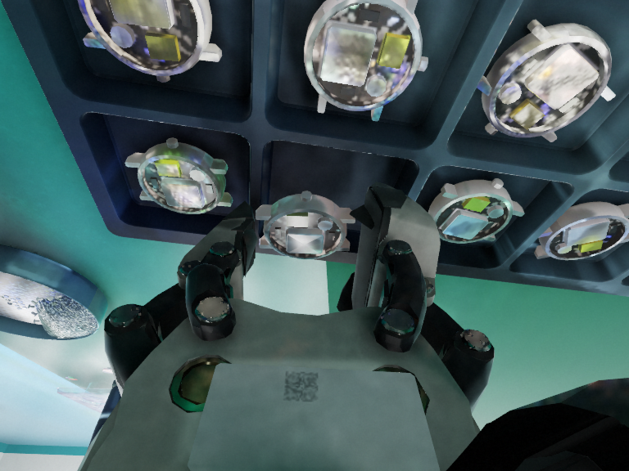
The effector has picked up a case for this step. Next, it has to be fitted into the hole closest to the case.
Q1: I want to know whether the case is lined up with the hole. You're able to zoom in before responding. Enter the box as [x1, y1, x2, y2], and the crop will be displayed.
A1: [100, 0, 420, 320]
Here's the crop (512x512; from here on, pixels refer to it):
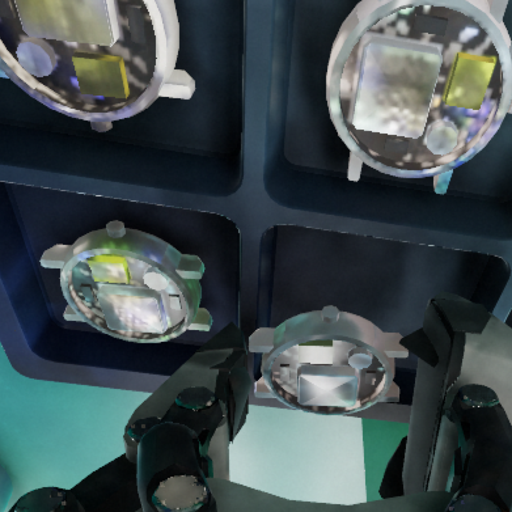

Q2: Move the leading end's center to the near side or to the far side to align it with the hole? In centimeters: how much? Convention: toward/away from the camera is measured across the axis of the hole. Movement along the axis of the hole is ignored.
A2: 0.7 cm to the near side

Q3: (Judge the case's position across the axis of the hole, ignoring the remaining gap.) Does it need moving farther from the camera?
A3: No.
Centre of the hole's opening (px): (368, 330)

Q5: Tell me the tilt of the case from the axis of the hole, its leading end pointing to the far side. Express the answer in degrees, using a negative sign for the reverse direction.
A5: 0
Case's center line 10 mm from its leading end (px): (327, 379)

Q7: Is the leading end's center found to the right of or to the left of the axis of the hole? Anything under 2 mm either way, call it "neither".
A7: Left
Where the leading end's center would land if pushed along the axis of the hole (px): (329, 345)
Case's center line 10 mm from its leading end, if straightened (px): (326, 379)
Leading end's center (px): (328, 352)
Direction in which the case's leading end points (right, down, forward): [0.01, -0.78, 0.63]
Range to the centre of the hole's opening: 16.1 cm
